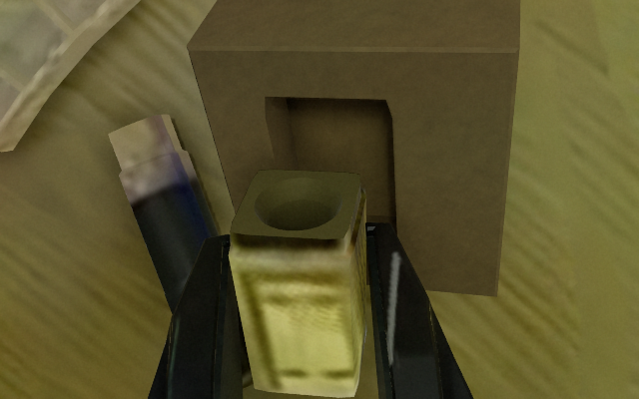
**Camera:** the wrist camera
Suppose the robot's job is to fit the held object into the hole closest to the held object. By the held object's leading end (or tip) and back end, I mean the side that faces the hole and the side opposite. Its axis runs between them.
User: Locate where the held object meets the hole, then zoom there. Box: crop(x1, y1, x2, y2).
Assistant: crop(110, 0, 470, 360)
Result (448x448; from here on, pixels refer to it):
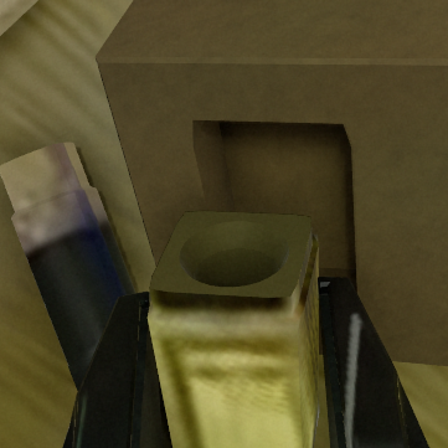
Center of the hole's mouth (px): (281, 229)
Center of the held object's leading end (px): (256, 310)
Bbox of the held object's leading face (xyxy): [180, 208, 323, 399]
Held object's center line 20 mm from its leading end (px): (234, 400)
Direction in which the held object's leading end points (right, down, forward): [0.16, -0.60, 0.79]
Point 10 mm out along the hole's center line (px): (269, 272)
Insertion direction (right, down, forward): [0.22, -0.68, 0.70]
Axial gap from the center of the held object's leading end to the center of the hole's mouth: 8.7 mm
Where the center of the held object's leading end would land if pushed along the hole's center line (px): (267, 273)

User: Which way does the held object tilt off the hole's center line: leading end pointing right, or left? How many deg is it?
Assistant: Left, 1.6 deg

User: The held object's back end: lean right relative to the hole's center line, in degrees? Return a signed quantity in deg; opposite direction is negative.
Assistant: 1.6

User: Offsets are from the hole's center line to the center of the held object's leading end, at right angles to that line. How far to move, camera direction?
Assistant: 11.1 mm toward the camera.

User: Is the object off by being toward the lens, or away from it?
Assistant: Away from the lens, 11.1 mm.

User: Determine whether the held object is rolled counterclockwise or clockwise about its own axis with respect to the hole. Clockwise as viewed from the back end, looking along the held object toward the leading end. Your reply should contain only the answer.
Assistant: Clockwise

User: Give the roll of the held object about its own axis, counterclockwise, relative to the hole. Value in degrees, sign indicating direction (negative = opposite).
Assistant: -2.2

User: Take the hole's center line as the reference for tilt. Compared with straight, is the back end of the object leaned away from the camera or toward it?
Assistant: Toward the camera

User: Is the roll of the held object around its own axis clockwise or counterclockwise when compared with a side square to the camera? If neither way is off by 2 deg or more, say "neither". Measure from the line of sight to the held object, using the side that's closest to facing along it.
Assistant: Counterclockwise
